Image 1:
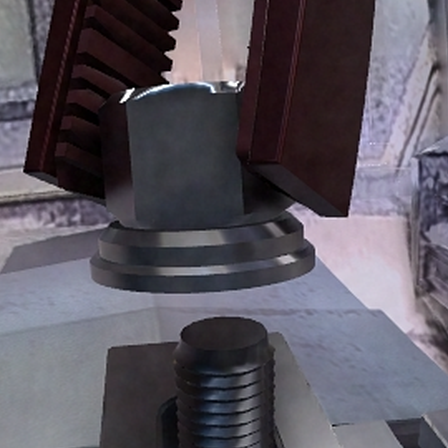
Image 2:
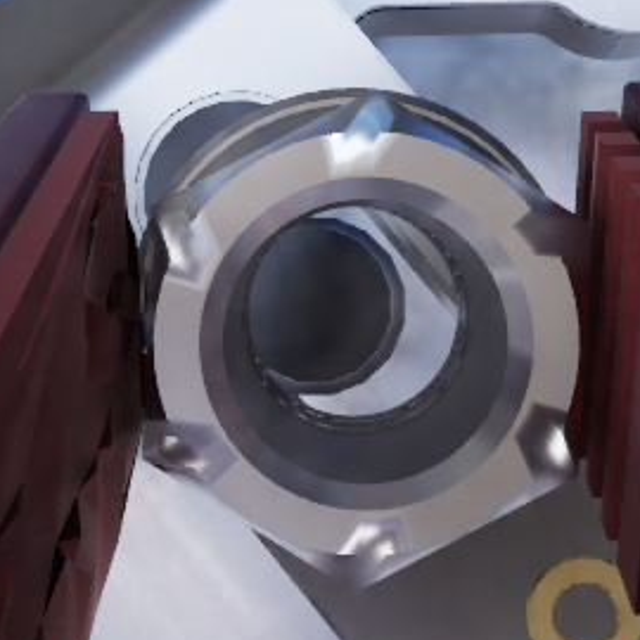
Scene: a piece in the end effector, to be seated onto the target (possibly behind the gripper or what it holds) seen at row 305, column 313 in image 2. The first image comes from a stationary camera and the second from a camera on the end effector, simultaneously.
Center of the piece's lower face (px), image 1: (203, 266)
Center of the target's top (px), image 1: (223, 332)
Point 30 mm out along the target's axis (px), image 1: (210, 120)
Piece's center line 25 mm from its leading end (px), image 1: (190, 89)
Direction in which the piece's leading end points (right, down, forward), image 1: [0.09, 0.98, 0.17]
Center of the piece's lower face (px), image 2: (353, 311)
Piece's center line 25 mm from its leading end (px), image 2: (366, 344)
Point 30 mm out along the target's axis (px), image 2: (280, 289)
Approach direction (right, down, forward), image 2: [0.06, 0.07, 1.00]
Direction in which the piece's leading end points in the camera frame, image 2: [0.00, -0.02, 1.00]
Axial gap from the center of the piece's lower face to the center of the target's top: 0.92 cm
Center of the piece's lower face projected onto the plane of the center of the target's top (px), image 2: (356, 314)
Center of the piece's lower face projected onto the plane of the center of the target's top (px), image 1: (206, 326)
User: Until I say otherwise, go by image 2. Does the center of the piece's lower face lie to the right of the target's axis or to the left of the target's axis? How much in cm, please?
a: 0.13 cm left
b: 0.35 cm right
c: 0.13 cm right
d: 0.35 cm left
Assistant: b
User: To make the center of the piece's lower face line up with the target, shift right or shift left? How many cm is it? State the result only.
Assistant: Left, 0.35 cm
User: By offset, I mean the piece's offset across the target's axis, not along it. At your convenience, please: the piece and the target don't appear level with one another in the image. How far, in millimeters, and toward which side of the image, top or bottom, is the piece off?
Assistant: Toward the bottom, 0.7 mm
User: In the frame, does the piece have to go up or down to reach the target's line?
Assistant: It has to go up in the frame.
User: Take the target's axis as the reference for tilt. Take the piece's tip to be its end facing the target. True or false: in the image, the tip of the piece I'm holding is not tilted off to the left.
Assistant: False
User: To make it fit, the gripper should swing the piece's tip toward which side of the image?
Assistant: Right
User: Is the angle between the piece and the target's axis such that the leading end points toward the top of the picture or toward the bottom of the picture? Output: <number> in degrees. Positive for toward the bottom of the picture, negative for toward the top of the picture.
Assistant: -5
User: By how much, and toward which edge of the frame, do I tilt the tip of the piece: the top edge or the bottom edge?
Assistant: 5° toward the bottom edge
